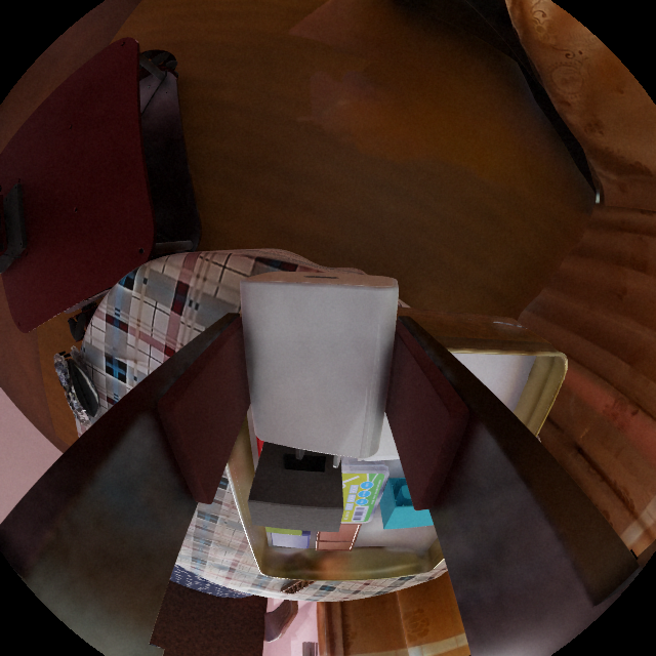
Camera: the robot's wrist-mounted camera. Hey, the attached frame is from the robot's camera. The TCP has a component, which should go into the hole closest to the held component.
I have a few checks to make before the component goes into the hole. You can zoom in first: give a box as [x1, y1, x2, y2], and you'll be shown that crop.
[220, 280, 460, 520]
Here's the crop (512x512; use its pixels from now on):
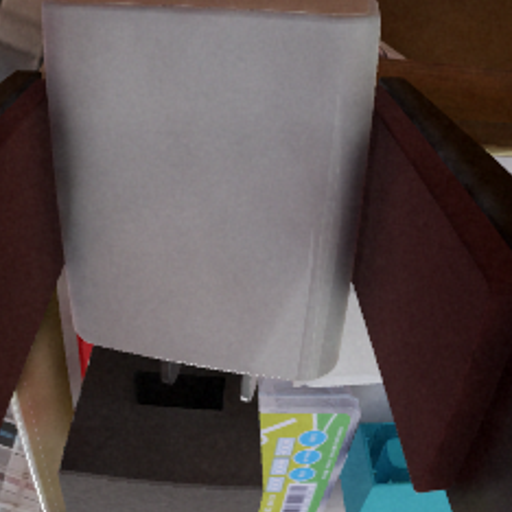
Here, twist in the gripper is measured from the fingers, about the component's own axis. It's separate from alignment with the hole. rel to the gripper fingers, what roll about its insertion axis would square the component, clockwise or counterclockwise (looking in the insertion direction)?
counterclockwise
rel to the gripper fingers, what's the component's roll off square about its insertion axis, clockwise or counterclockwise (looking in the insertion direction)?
clockwise
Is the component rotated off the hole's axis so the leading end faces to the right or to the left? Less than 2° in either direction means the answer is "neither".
right
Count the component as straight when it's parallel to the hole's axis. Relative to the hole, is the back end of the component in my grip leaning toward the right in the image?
No
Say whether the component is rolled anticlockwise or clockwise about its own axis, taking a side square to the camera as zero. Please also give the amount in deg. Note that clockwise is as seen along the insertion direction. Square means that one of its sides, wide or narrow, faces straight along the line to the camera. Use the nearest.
16° clockwise
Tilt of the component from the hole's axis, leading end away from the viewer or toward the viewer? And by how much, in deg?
1° toward
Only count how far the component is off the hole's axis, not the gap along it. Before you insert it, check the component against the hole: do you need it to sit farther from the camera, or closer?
Farther
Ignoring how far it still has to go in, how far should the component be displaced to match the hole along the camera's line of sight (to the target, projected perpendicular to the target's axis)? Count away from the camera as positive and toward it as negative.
+1.9 mm
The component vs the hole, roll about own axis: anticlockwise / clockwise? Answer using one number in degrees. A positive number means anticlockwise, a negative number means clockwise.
-15
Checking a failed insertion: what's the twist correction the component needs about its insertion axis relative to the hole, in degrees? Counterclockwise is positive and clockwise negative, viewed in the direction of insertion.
15°
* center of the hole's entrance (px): (177, 390)
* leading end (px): (209, 387)
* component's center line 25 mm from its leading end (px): (210, 260)
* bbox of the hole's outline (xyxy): [127, 370, 225, 410]
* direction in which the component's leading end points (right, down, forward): [-0.02, 0.95, 0.31]
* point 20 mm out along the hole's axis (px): (181, 297)
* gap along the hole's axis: 3.2 mm
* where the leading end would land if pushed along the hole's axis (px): (208, 400)
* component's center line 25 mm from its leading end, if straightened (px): (220, 261)
